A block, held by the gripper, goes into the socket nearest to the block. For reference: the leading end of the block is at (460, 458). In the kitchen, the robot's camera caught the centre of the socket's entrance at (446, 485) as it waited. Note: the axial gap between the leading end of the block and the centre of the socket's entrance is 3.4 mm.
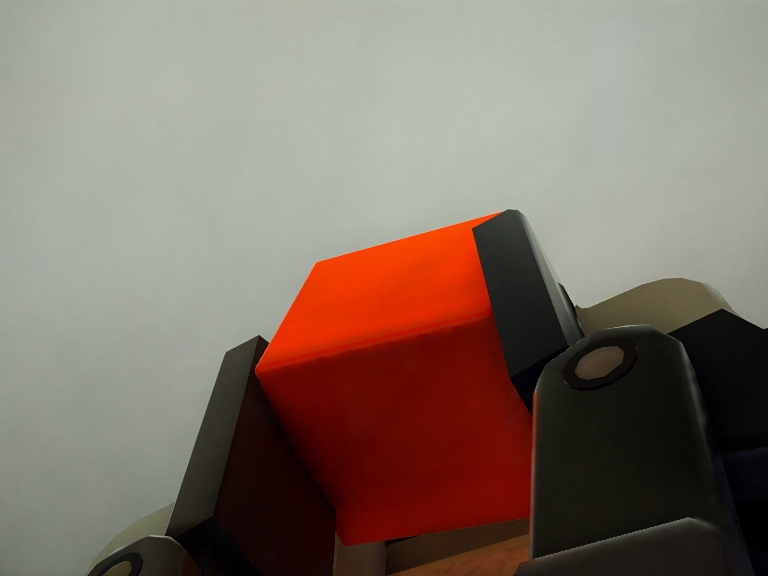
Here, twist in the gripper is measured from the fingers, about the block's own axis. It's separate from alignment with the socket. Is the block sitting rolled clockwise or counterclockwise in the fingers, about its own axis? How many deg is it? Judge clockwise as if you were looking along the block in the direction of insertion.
clockwise, 10 deg
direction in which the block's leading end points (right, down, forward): [0.34, 0.86, 0.38]

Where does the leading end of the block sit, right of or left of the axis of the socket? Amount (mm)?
right, 3.3 mm

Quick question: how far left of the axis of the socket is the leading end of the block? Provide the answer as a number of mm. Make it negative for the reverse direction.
-3.3
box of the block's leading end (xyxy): [341, 379, 566, 550]

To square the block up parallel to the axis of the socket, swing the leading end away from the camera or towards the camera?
towards

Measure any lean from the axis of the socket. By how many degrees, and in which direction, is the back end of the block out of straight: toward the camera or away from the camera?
5°, toward the camera

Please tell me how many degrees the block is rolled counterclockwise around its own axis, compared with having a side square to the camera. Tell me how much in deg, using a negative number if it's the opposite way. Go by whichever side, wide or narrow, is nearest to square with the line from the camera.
-19
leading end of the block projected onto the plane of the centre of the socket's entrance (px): (467, 478)
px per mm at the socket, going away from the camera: 3.7

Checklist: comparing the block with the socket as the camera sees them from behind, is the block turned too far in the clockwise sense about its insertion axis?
Yes

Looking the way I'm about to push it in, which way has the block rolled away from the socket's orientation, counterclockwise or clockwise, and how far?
Clockwise, 11°.
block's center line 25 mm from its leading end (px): (400, 309)
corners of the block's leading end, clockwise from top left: (381, 415), (562, 379), (566, 516), (341, 550)
